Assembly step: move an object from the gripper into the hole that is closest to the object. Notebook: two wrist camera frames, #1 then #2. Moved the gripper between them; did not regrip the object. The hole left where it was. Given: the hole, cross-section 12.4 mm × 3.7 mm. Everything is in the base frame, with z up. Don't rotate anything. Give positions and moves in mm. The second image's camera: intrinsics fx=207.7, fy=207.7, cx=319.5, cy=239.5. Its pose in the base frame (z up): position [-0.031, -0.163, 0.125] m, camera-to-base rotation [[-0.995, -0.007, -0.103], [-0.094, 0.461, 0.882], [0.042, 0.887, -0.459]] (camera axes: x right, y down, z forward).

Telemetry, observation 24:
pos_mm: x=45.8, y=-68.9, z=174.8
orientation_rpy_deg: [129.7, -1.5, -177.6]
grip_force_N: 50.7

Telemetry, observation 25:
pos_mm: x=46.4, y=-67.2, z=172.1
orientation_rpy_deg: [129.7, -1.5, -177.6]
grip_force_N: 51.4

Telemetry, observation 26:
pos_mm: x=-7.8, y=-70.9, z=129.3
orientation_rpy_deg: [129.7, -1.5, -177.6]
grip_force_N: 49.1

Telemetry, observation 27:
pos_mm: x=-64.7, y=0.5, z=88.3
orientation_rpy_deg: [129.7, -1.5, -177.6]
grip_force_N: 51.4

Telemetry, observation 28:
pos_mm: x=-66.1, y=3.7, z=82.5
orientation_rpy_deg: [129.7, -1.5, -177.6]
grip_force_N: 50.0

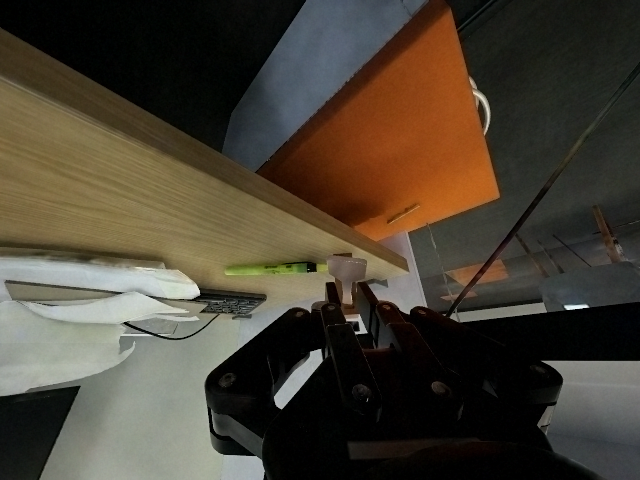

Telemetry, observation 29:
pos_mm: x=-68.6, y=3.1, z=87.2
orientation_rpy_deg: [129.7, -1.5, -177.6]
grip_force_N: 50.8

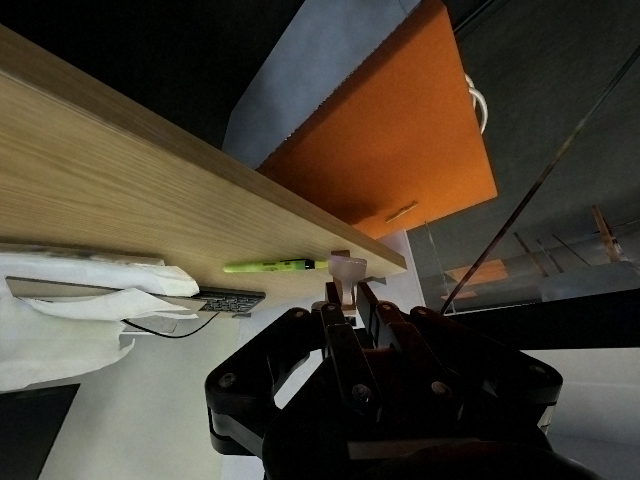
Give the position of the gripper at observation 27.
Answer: x=-64.7, y=0.5, z=88.3
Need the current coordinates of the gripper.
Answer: x=-68.6, y=3.1, z=87.2
